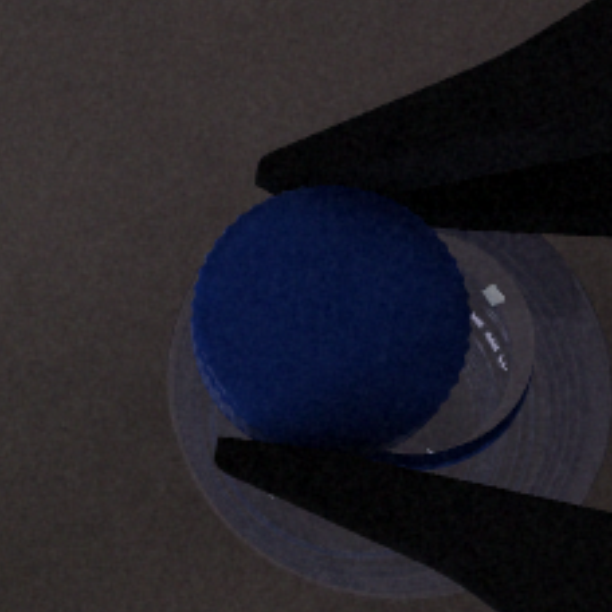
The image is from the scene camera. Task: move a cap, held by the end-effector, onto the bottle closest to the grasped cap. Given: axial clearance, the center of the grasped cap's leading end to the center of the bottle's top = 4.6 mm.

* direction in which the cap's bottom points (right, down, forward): [0.21, 0.22, 0.95]
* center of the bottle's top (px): [416, 338]
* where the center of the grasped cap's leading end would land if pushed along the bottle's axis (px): [321, 336]
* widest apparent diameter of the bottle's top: 234 px
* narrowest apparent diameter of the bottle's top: 217 px
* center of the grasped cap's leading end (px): [323, 330]
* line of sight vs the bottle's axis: 9°
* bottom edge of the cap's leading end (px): [330, 463]
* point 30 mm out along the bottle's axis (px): [451, 298]
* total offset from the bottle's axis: 10.5 mm
